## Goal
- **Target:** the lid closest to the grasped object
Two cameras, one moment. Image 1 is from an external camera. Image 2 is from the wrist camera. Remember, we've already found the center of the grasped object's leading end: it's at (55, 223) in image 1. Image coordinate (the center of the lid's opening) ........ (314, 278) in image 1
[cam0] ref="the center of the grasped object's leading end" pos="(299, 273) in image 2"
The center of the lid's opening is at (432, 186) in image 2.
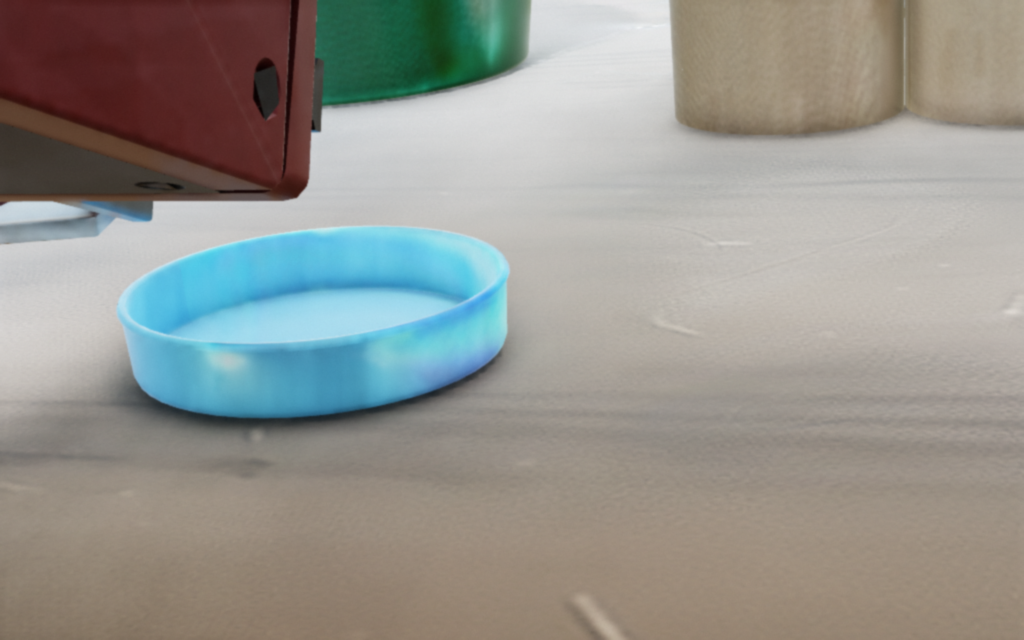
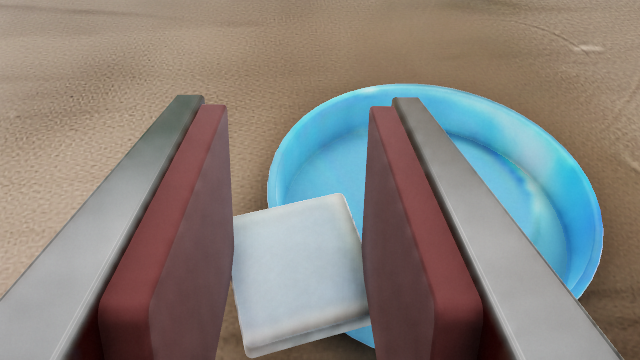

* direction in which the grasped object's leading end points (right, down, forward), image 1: [0.08, 0.95, 0.31]
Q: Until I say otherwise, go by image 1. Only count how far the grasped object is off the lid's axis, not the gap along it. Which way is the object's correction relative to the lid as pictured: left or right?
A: Right
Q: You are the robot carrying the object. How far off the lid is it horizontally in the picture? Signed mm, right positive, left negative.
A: -39.9 mm
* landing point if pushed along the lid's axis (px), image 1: (76, 340)
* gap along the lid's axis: 19.4 mm
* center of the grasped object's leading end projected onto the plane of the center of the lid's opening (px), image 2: (299, 336)
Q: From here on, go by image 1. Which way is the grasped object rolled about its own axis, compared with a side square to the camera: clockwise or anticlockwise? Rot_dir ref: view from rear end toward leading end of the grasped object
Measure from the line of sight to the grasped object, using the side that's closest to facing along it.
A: clockwise
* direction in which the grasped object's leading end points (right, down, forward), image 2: [-0.02, 0.67, 0.74]
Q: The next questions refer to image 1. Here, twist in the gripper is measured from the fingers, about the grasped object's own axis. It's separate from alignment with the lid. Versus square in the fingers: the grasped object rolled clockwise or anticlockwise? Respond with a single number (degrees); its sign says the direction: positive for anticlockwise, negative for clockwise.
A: 14
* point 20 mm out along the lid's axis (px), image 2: (450, 113)
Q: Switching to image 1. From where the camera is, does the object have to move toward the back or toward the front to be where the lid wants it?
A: back
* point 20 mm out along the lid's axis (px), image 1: (300, 165)
